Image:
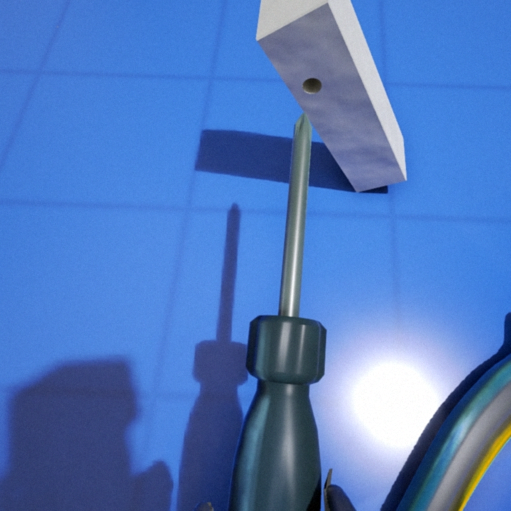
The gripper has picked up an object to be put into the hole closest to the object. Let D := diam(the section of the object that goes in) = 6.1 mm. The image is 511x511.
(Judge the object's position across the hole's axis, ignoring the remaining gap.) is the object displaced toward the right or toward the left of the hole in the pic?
toward the left
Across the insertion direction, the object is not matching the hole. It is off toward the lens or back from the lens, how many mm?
Toward the lens, 2.8 mm.
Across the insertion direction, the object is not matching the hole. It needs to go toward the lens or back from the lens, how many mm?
Back from the lens, 2.8 mm.
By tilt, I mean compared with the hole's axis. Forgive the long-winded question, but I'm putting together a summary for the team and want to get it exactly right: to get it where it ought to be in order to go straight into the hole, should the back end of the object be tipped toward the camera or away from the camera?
Toward
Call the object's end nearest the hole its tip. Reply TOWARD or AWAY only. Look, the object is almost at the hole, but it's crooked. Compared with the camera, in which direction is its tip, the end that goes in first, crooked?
TOWARD
